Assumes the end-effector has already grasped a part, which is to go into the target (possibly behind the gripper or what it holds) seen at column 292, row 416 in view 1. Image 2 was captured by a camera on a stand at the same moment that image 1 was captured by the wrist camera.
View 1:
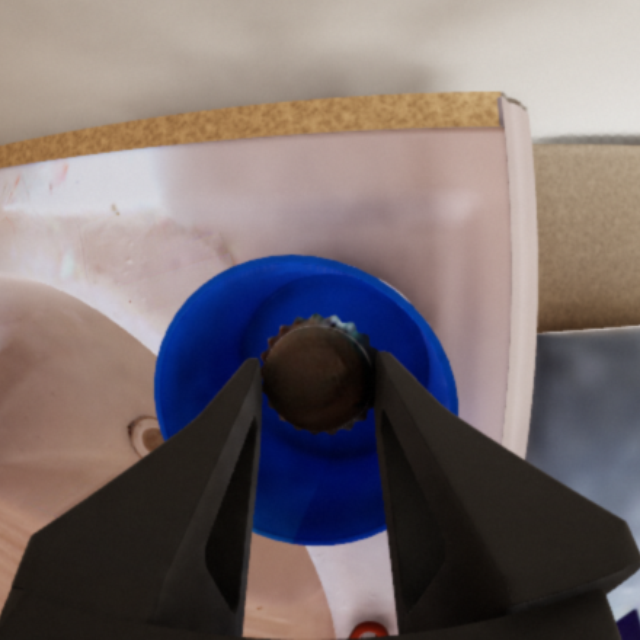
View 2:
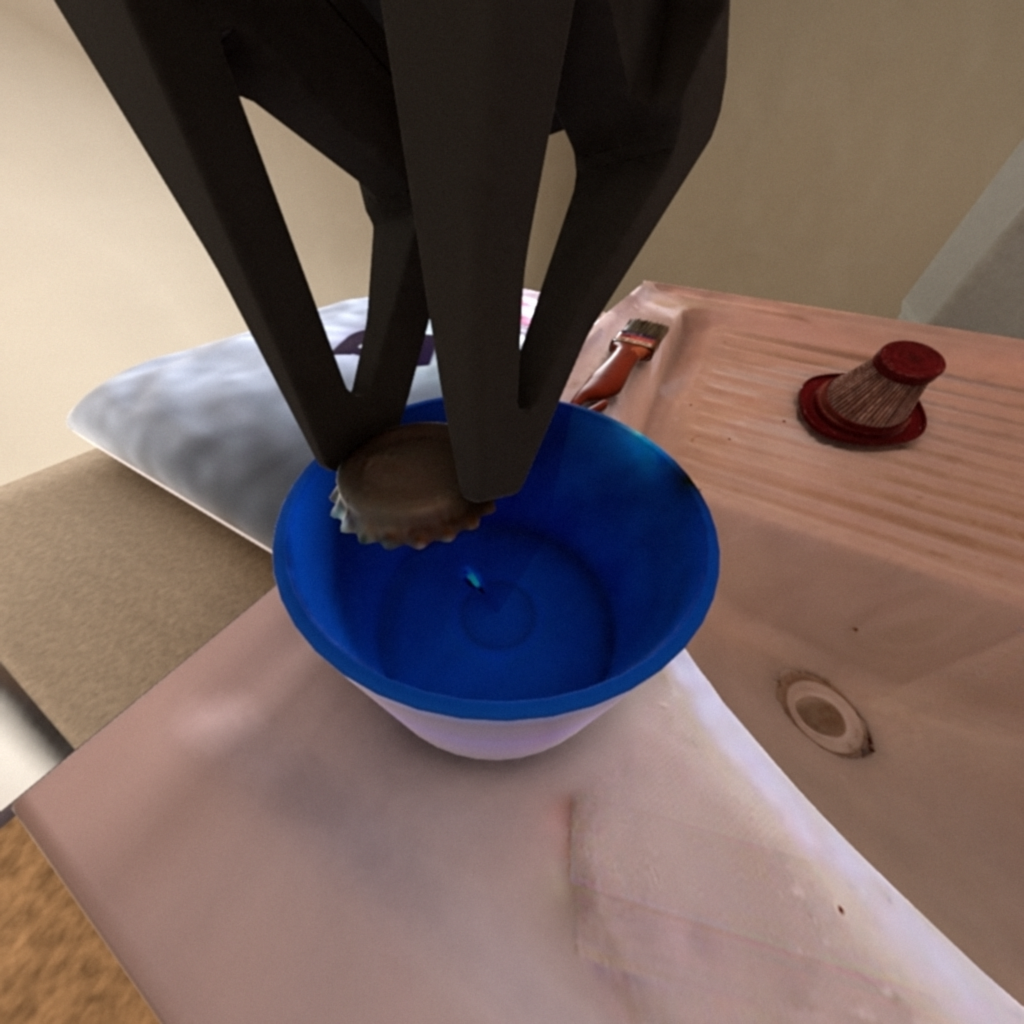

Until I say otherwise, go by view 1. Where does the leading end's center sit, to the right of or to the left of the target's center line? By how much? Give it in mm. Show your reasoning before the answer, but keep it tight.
Leading end at [319, 376], target at [292, 416]
Gap along the axis ≈ 8.6 mm
Pushed straight in, it lands at [326, 368]
Its miss has a component of 34.5 px right
Scale that way ≈ 3.41 px/mm
Offset = 34.5 / 3.41 = 10.1 mm
Answer: Right, 10.1 mm
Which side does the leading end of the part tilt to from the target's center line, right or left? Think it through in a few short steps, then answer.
Leading end at [319, 376]
10 mm back along its center line: [312, 385]
If it were straight, that would be at [310, 386]
The difference has a component of 1.8 px right
At about 4.05 px/mm, that's 1.8 / 4.05 = 0.4 mm
Its tail end leans asin(0.4 / 10) = 2° that way, so its leading end points left
Answer: Left
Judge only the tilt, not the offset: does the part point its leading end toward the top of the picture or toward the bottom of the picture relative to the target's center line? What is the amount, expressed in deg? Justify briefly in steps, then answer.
Leading end at [319, 376]
10 mm back along its center line: [312, 385]
If it were straight, that would be at [310, 386]
The difference has a component of 1.0 px toward the top of the picture
At about 3.9 px/mm, that's 1.0 / 3.9 = 0.3 mm
Its tail end leans asin(0.3 / 10) = 2° that way, so its leading end points toward the bottom of the picture
Answer: Down, 2°
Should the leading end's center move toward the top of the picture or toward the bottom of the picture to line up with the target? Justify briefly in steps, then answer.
Leading end at [319, 376], target at [292, 416]
Gap along the axis ≈ 8.6 mm
Pushed straight in, it lands at [326, 368]
Its miss has a component of 50.1 px toward the top of the picture
Scale that way ≈ 3.26 px/mm
Offset = 50.1 / 3.26 = 15.4 mm
Answer: Down
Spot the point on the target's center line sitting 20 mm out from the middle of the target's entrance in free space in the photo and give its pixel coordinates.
[270, 441]
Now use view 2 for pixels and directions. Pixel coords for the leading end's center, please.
[420, 482]
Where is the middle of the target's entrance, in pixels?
[502, 488]
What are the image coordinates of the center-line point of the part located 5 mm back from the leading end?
[415, 462]
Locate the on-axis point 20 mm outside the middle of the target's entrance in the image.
[505, 410]
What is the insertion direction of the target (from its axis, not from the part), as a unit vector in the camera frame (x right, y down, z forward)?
[-0.04, 0.70, 0.71]
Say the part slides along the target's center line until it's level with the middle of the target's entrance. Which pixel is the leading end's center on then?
[426, 513]
